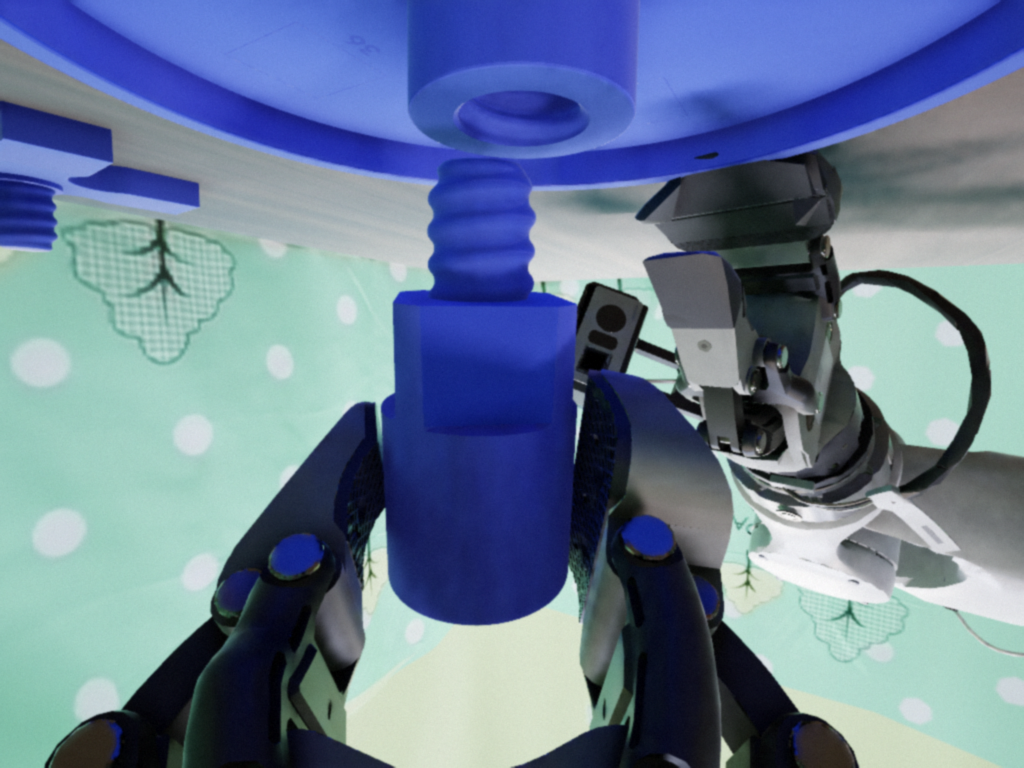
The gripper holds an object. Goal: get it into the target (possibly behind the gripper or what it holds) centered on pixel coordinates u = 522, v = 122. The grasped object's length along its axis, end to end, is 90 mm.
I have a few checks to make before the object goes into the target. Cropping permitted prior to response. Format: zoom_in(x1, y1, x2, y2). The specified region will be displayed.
zoom_in(150, 80, 720, 650)
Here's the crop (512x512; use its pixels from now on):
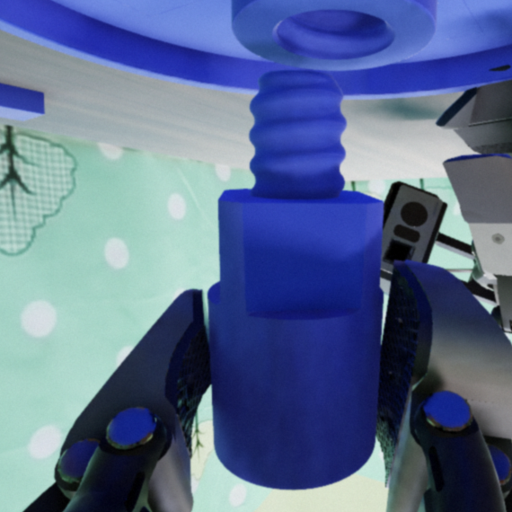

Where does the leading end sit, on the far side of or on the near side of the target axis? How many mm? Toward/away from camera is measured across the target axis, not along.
Far side, 1 mm

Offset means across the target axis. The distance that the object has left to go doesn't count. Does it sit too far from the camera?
Yes.

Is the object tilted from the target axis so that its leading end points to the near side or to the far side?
Near side

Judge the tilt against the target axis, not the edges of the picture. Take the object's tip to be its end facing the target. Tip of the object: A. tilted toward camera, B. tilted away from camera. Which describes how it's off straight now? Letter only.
A

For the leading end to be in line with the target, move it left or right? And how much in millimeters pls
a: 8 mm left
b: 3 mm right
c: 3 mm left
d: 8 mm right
d

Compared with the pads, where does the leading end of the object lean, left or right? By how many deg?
Right, 1°
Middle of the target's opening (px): [334, 38]
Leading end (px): [298, 76]
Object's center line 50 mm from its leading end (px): [296, 291]
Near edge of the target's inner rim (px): [337, 10]
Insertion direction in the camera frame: [0.02, -1.00, -0.10]
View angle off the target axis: 69°
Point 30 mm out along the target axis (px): [331, 178]

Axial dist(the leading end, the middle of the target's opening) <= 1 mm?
No
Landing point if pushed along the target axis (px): [298, 39]
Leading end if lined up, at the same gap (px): [333, 75]
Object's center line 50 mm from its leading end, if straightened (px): [295, 298]
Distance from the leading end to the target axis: 8 mm
